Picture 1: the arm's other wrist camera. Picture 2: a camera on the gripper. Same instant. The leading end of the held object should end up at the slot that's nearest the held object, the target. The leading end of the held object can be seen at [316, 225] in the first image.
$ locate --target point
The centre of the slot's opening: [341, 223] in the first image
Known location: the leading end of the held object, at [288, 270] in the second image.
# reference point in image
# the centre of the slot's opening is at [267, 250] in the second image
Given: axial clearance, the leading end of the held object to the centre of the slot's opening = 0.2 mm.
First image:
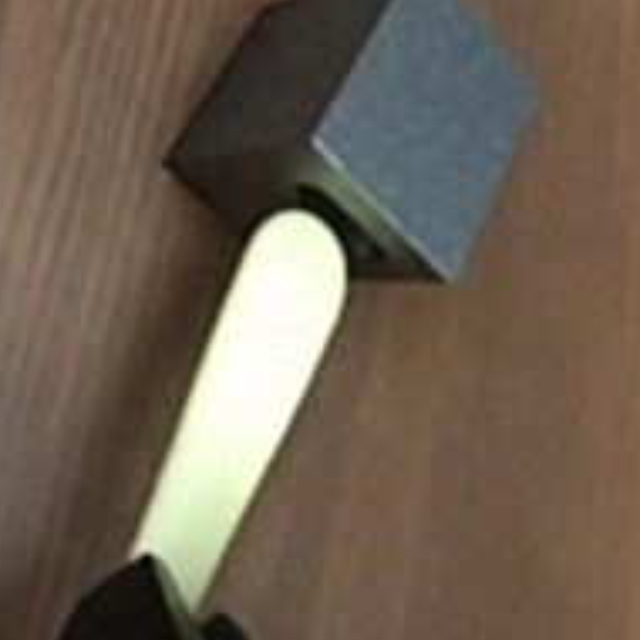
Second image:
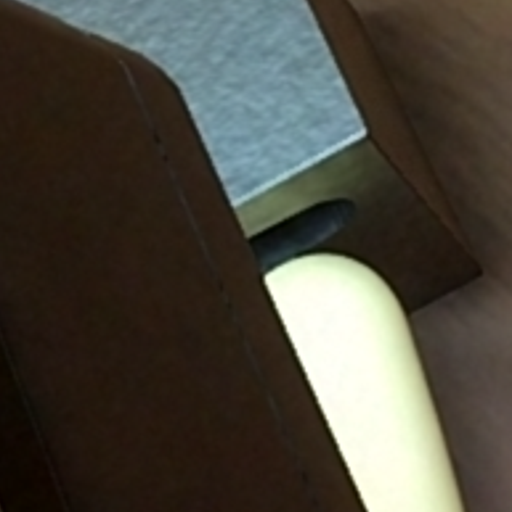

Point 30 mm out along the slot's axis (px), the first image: [266, 363]
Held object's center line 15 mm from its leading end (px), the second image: [322, 373]
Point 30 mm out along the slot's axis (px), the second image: [359, 486]
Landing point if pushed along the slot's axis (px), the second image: [287, 269]
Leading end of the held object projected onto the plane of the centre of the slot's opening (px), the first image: [316, 224]

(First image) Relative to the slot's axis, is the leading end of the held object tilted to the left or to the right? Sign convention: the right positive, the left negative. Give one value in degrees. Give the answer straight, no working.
-5

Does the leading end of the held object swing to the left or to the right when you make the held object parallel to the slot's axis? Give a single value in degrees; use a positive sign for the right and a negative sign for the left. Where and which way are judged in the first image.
5

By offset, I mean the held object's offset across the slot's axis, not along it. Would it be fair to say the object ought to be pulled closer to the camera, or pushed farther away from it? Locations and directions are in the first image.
pulled

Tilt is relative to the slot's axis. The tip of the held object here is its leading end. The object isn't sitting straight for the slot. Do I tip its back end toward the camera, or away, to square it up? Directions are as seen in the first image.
Away

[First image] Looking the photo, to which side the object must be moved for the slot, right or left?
Right

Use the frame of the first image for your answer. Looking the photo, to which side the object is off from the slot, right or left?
Left

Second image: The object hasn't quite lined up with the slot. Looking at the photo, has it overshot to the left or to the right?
It has overshot to the right.

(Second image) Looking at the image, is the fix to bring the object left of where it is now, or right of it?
The fix is to bring it left.
